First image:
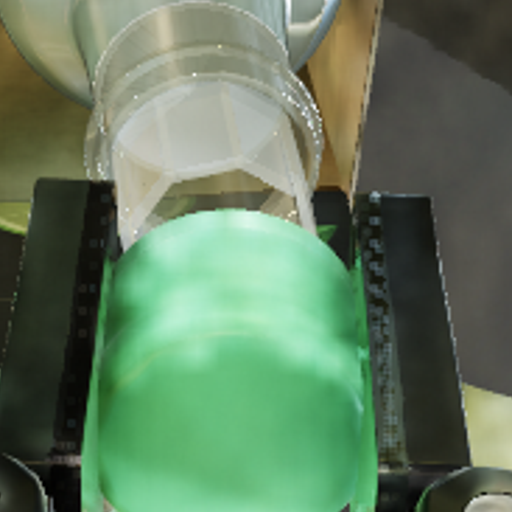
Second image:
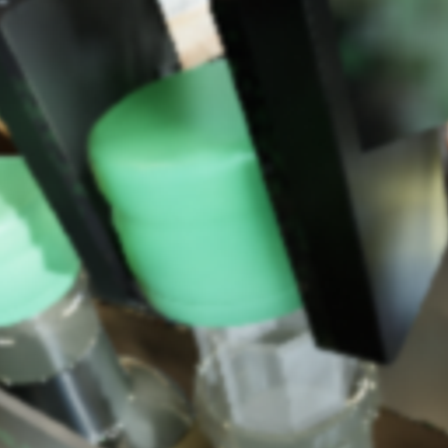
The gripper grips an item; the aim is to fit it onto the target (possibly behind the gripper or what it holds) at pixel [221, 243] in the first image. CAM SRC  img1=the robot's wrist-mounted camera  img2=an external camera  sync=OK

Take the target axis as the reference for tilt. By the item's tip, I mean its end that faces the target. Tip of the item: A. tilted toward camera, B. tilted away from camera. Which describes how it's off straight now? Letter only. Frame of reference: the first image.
B
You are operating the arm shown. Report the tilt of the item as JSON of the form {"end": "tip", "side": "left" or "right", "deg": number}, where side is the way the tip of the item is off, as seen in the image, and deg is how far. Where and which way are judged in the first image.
{"end": "tip", "side": "right", "deg": 6}
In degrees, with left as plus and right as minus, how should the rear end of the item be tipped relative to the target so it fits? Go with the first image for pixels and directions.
-6°
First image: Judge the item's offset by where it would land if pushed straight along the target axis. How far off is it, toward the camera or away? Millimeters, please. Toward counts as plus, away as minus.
-2.7 mm
